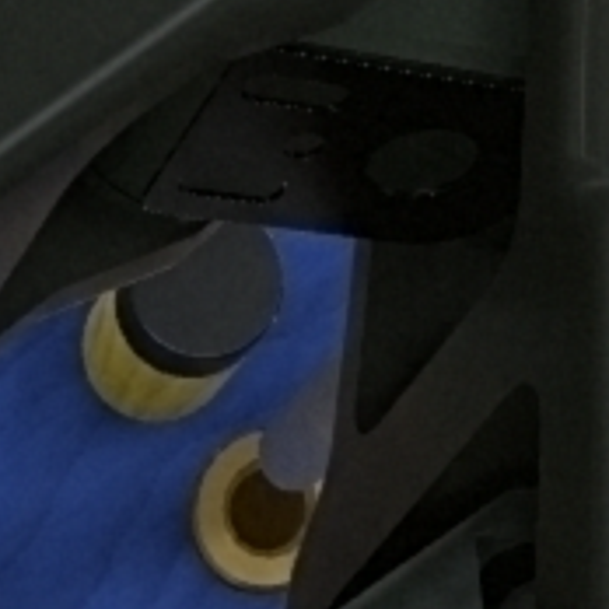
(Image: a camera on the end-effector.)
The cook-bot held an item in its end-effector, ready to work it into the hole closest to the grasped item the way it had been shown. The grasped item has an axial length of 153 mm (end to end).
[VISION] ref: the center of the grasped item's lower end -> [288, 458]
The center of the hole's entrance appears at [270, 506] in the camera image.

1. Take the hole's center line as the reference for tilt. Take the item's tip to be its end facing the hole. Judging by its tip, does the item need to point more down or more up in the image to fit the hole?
up

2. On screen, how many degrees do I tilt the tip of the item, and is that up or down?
4.3°, up

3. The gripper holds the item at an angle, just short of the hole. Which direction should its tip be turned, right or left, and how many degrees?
Right, 3.2 degrees

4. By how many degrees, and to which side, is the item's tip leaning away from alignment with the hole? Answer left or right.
3.2 degrees, left

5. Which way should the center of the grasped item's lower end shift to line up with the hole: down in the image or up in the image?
Down

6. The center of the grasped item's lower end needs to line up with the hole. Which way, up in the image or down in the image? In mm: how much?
Down, 1.4 mm

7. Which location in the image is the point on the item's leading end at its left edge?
[254, 452]

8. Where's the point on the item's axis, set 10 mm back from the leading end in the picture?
[321, 423]

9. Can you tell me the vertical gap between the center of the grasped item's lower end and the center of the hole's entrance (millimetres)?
12.4 mm

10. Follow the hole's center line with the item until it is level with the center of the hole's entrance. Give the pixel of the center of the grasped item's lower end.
[256, 491]

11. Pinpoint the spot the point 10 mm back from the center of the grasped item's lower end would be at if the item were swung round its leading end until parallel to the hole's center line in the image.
[315, 429]

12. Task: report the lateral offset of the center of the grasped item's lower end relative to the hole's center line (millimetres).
2.3 mm
